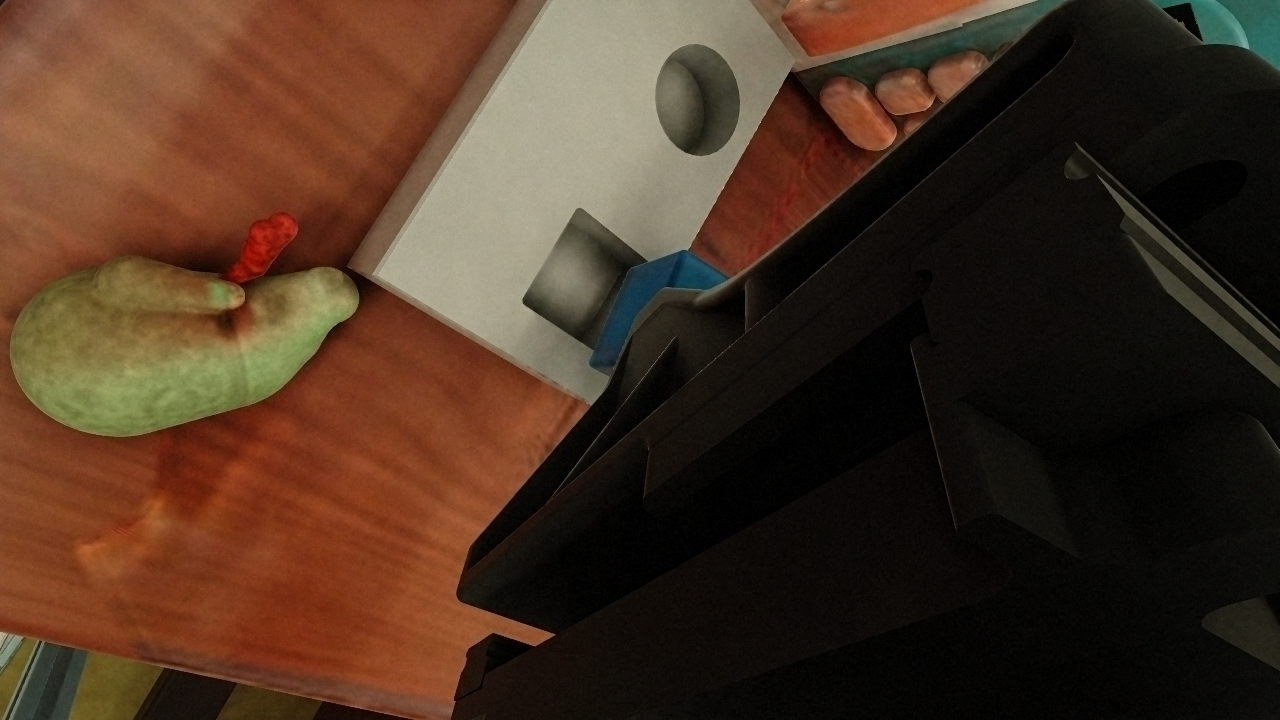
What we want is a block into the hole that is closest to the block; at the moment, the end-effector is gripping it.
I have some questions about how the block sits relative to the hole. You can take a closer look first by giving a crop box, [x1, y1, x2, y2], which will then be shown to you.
[430, 100, 800, 470]
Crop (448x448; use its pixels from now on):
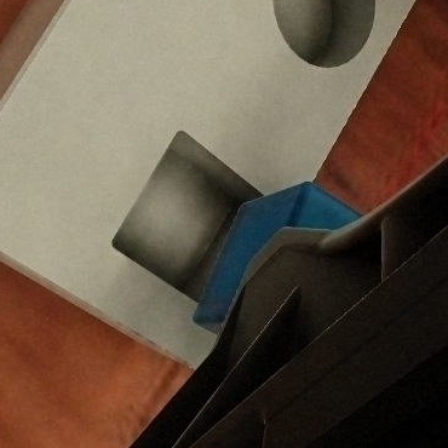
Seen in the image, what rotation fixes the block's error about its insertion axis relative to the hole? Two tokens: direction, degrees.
clockwise 4
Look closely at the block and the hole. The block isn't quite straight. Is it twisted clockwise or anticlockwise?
anticlockwise
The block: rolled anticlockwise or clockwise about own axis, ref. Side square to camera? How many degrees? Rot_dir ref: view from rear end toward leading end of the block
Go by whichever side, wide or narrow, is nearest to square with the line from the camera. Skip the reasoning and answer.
Clockwise, 32°
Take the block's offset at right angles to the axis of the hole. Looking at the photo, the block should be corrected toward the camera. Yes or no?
Yes
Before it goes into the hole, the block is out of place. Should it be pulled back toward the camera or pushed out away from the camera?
Pulled back
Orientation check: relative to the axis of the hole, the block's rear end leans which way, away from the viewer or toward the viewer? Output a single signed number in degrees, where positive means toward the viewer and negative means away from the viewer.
7
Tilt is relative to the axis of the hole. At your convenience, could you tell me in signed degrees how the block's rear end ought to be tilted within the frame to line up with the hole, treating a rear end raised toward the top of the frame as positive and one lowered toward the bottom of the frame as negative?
-11°
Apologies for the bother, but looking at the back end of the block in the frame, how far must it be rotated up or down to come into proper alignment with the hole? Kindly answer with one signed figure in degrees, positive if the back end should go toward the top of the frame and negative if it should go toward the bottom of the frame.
-11°
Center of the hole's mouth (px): [196, 222]
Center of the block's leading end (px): [268, 290]
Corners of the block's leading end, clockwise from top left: [240, 201], [341, 262], [297, 376], [188, 321]
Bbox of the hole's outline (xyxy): [109, 127, 274, 312]
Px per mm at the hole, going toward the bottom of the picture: 4.2
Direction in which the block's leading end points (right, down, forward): [-0.45, 0.03, 0.89]
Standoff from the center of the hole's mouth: 12.9 mm
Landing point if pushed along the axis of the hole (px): [241, 282]
